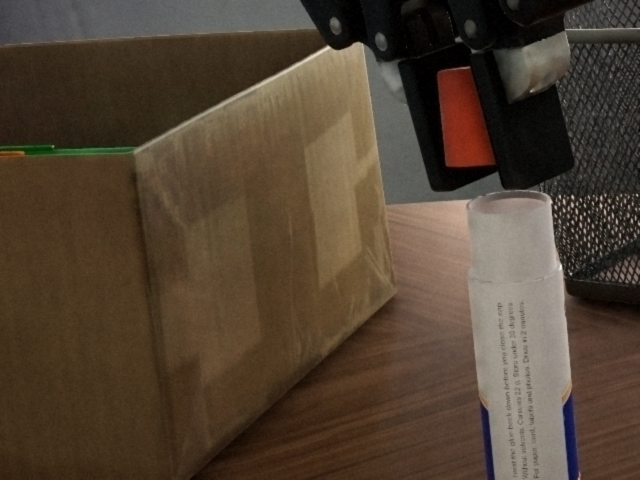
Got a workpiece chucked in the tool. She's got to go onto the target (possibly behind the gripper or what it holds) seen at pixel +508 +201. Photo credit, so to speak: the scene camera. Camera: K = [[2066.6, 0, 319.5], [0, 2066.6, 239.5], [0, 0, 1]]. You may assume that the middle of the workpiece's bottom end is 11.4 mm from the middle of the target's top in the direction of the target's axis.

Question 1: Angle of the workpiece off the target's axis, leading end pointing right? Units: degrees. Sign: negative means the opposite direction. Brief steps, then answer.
Leading end at (494, 161)
10 mm back along its center line: (491, 124)
If it were straight, that would be at (491, 125)
The difference has a component of 0.4 px left
At about 3.71 px/mm, that's 0.4 / 3.71 = 0.1 mm
Its upper end leans asin(0.1 / 10) = 1° that way, so its leading end points right
So: 1
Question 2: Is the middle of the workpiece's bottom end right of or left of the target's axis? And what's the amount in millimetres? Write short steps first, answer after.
Leading end at (494, 161), target at (508, 201)
Gap along the axis ≈ 11.4 mm
Pushed straight on, it lands at (498, 201)
Its miss has a component of 9.5 px left
Scale that way ≈ 3.68 px/mm
Offset = 9.5 / 3.68 = 2.6 mm
So: Left, 2.6 mm
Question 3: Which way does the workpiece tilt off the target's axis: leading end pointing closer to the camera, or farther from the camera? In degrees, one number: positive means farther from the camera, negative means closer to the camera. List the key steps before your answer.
Leading end at (494, 161)
10 mm back along its center line: (491, 124)
If it were straight, that would be at (491, 125)
The difference has a component of 1.6 px farther from the camera
At about 0.86 px/mm, that's 1.6 / 0.86 = 1.9 mm
Its upper end leans asin(1.9 / 10) = 11° that way, so its leading end points closer to the camera
So: -11
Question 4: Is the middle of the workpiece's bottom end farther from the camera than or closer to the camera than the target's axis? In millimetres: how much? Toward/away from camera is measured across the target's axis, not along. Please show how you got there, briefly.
Leading end at (494, 161), target at (508, 201)
Gap along the axis ≈ 11.4 mm
Pushed straight on, it lands at (498, 201)
Its miss has a component of 1.3 px farther from the camera
Scale that way ≈ 0.99 px/mm
Offset = 1.3 / 0.99 = 1.3 mm
So: Farther, 1.3 mm
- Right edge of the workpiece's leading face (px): (544, 155)
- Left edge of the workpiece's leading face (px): (445, 166)
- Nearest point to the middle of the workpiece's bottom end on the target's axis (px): (504, 161)
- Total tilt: 11°
